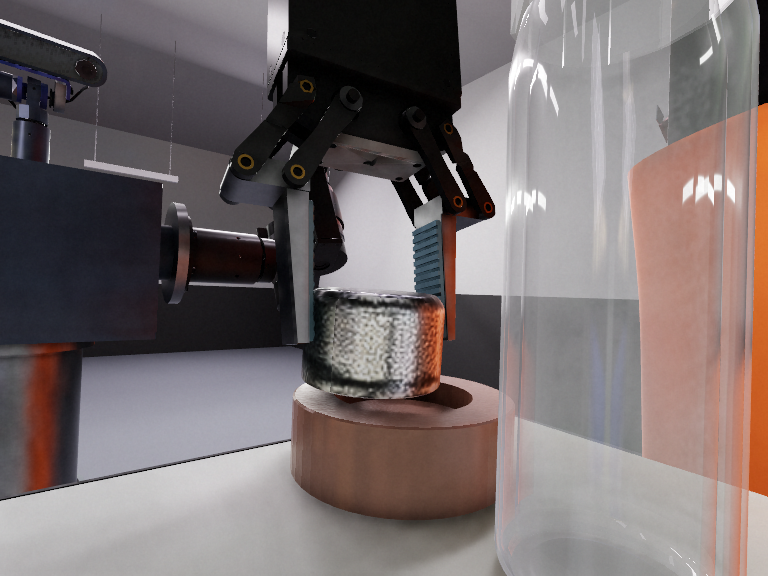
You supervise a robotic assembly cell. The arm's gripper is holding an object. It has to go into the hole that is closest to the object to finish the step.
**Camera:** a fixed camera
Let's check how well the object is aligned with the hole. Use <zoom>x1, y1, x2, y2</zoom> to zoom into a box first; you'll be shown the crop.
<zoom>170, 160, 550, 540</zoom>
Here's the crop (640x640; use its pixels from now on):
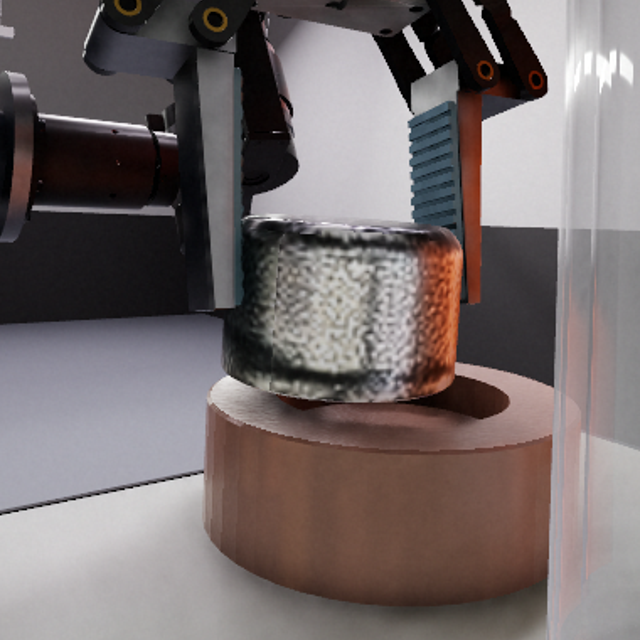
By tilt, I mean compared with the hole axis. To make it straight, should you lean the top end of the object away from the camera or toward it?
away
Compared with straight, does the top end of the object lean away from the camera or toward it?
toward
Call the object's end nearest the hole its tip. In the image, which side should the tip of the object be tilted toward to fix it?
Right
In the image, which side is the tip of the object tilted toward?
Left
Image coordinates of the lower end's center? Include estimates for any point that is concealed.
(338, 367)
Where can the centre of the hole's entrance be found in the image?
(391, 391)
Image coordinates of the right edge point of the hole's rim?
(507, 395)
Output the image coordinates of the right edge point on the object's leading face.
(453, 376)
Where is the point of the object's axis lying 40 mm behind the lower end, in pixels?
(347, 224)
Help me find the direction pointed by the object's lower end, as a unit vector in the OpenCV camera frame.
[-0.07, 1.00, 0.03]
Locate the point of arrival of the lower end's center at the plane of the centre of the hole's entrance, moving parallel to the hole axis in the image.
(337, 390)
